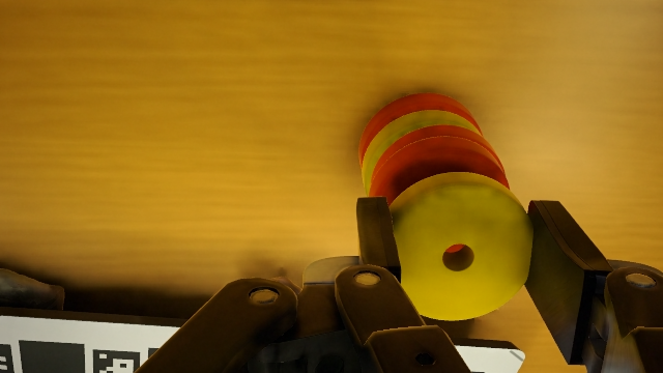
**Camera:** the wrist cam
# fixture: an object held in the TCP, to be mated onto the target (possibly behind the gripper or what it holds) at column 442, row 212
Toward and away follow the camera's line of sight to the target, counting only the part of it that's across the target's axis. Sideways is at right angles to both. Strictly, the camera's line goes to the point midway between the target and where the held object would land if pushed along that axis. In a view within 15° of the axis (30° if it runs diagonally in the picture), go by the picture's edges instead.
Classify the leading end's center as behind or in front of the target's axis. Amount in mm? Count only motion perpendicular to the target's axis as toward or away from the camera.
in front, 1.5 mm
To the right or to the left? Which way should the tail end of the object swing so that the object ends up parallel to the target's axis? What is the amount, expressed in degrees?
right, 1°
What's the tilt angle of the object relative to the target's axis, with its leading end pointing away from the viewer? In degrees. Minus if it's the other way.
10
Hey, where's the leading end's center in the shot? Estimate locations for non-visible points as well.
[451, 239]
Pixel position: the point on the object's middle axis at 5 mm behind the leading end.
[455, 249]
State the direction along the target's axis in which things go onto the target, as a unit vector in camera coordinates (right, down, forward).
[-0.09, -0.56, 0.83]
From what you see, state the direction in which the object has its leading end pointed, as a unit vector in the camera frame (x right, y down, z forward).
[-0.01, -0.42, 0.91]
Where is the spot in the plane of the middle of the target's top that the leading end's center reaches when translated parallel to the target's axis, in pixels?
[440, 208]
